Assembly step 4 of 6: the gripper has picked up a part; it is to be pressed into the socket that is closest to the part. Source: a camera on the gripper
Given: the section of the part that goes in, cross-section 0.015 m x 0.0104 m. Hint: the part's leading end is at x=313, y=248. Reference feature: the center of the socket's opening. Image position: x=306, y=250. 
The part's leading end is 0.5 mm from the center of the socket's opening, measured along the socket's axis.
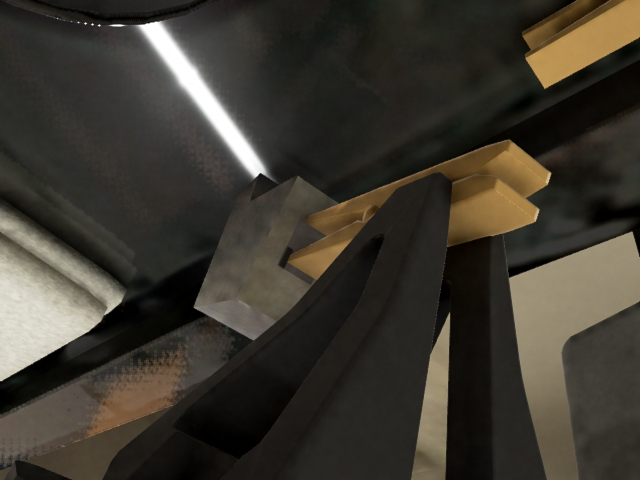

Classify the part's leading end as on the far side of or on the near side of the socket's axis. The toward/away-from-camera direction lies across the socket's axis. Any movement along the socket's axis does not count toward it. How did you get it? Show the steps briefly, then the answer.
Leading end at x=313, y=248, socket at x=306, y=250
Gap along the axis ≈ 0.5 mm
Pushed straight in, it lands at x=312, y=248
Its miss has a component of 6.9 px to the far side
Scale that way ≈ 3.17 px/mm
Offset = 6.9 / 3.17 = 2.2 mm
So: far side
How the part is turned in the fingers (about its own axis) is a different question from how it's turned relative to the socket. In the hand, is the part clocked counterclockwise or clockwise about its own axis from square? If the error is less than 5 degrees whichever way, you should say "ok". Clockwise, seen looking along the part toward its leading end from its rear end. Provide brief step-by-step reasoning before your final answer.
Across its leading end, its midline runs from x=298, y=238 to x=328, y=257
Square in the fingers, that would run from x=298, y=238 to x=328, y=257
So it's rolled about 0°
So: ok
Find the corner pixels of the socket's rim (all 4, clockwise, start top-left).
x=301, y=216, x=333, y=236, x=310, y=285, x=277, y=265
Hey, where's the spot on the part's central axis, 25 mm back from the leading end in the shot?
x=359, y=233
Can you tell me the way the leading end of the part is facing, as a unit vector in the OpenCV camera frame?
[-0.45, 0.15, 0.88]
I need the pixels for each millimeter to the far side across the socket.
3.2
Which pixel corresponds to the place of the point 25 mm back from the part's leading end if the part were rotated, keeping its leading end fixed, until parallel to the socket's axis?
x=359, y=233
